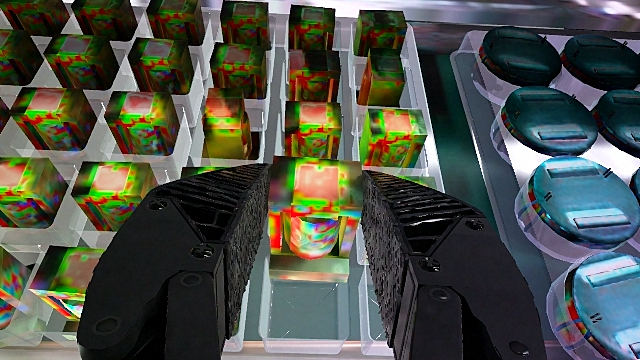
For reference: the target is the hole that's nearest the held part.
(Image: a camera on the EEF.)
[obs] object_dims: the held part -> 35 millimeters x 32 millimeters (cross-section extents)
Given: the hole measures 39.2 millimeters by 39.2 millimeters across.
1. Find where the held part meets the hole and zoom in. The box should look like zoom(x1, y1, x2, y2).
zoom(150, 80, 430, 360)
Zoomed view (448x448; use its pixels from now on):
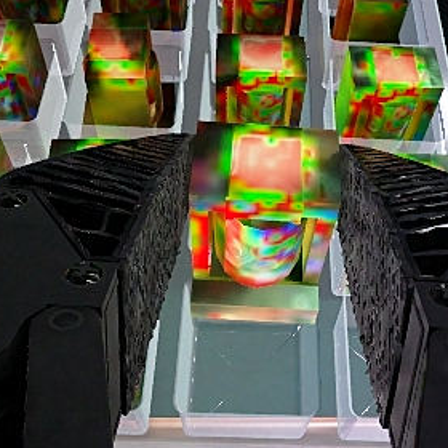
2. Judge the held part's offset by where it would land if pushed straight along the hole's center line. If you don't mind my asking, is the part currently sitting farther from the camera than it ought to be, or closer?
farther
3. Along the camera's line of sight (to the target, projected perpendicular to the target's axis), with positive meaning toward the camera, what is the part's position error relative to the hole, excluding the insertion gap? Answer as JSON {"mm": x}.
{"mm": -15}
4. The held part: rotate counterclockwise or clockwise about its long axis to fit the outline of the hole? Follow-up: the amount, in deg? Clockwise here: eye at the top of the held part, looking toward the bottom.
1° counterclockwise
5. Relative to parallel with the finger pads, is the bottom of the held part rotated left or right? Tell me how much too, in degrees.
1° left
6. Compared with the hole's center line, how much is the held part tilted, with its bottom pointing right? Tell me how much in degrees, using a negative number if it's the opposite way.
0
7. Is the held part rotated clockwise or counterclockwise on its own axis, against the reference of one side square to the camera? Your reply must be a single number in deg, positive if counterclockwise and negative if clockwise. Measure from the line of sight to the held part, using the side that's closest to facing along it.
3
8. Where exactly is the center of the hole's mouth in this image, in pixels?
(249, 343)
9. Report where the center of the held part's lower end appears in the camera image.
(254, 267)
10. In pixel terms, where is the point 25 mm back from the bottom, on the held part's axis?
(259, 223)
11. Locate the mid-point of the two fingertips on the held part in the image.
(265, 156)
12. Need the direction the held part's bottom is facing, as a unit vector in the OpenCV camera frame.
[-0.07, 0.58, 0.81]
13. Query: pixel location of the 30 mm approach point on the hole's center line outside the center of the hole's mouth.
(254, 301)
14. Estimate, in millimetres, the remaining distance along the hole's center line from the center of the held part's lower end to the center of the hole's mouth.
19 mm
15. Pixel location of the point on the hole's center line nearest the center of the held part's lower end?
(252, 318)
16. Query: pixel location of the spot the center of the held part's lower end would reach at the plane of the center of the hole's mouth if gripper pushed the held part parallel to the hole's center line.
(251, 295)
